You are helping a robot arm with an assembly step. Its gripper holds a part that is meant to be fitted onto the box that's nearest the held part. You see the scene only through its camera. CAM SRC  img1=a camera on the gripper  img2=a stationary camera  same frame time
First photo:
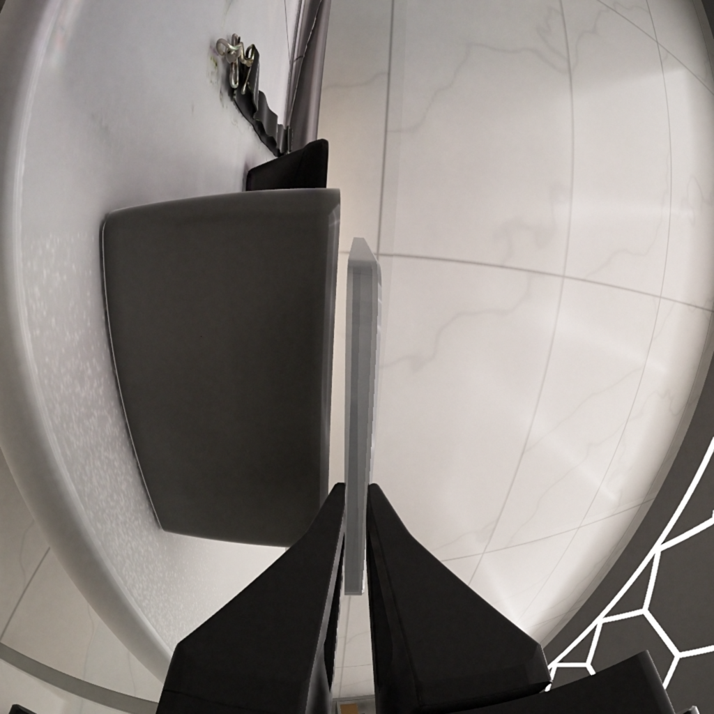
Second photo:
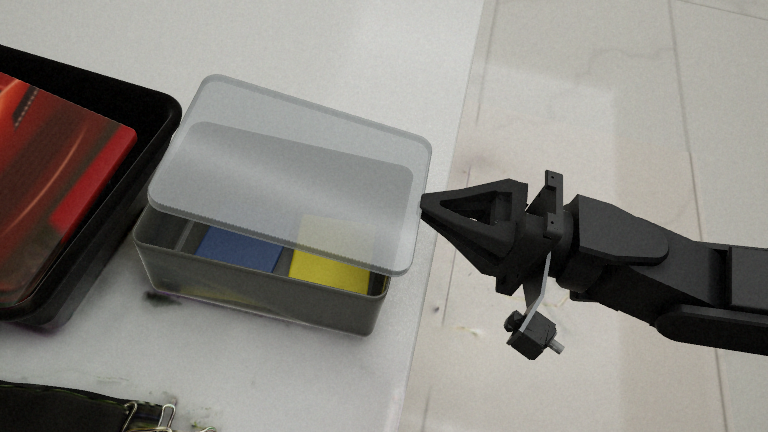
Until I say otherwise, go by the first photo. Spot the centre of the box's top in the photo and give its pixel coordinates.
(319, 332)

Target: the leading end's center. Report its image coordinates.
(349, 371)

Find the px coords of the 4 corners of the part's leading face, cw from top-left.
(353, 236), (350, 398), (344, 606), (346, 265)

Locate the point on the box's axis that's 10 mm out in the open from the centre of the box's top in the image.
(336, 332)

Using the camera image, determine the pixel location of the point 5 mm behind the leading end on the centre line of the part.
(358, 372)

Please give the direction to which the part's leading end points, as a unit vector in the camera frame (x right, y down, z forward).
[-1.00, -0.02, -0.01]

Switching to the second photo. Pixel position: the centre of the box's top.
(282, 202)

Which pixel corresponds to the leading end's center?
(301, 172)

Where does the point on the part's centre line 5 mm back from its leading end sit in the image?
(302, 168)

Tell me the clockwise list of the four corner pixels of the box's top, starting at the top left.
(194, 118), (416, 168), (386, 302), (125, 241)

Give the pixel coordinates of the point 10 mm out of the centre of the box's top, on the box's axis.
(282, 194)

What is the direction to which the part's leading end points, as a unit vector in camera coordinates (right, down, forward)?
[-0.24, 0.55, 0.80]

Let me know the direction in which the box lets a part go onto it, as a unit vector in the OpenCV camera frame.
[-0.12, 0.62, 0.78]

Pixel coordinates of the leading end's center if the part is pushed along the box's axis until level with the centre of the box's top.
(300, 186)

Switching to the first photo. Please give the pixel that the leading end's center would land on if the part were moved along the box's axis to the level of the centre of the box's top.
(318, 371)

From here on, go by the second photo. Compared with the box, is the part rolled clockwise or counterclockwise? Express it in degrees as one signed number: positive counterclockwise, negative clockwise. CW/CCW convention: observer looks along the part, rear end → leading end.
1.4

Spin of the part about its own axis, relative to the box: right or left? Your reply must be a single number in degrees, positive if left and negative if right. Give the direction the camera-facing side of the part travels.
-1.4

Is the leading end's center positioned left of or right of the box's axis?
Right

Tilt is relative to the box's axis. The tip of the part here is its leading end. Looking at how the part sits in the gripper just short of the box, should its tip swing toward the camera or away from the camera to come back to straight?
Its tip should swing 4.3° toward the camera.

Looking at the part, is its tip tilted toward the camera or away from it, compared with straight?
away

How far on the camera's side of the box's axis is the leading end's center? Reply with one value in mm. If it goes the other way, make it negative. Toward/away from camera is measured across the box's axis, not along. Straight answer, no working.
-16.8

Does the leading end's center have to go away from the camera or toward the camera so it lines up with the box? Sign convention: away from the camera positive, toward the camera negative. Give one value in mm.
-16.8

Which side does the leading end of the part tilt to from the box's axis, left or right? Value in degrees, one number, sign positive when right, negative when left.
-6.7
